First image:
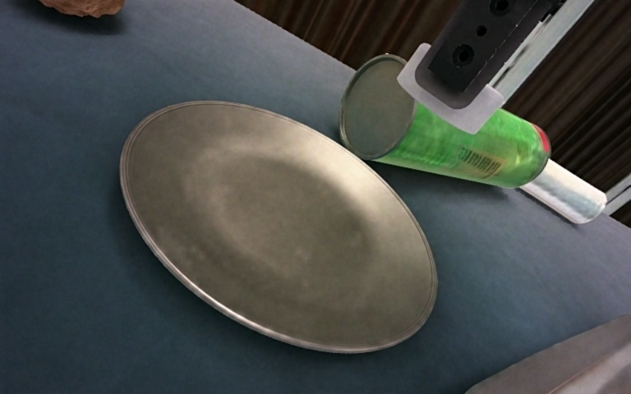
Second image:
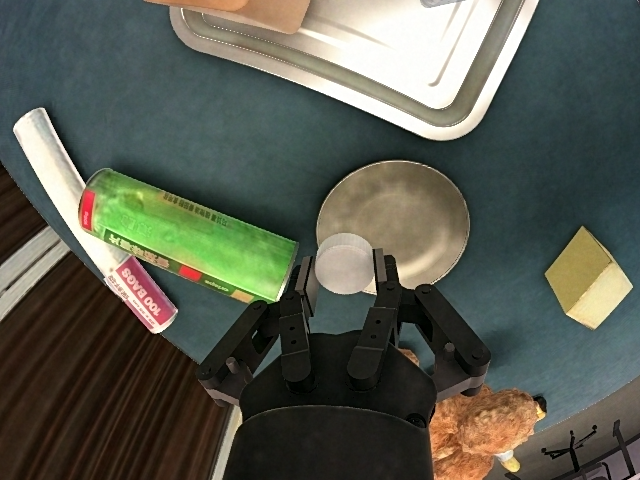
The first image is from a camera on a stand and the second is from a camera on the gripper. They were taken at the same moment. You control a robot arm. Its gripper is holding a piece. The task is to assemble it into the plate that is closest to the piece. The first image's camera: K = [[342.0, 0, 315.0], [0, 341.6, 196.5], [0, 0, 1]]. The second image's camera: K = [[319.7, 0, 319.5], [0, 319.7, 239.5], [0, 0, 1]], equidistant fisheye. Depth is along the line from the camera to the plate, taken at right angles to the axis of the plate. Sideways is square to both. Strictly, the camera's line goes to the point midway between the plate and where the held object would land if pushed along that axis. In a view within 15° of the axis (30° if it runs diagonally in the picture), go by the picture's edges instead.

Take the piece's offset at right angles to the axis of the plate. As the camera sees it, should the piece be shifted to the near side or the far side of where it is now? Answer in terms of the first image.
the near side
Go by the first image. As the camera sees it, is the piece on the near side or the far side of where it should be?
the far side
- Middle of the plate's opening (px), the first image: x=303, y=192
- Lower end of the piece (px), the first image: x=435, y=105
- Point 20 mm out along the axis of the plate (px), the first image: x=326, y=155
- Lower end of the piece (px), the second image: x=345, y=257
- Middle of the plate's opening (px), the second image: x=394, y=236
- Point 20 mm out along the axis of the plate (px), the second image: x=397, y=249
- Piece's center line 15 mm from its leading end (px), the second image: x=344, y=270
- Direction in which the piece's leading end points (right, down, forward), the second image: [0.11, -0.50, 0.86]
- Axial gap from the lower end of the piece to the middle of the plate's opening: 51.4 mm
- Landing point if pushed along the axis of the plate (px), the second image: x=347, y=222
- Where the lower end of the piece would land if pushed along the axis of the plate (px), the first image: x=368, y=193
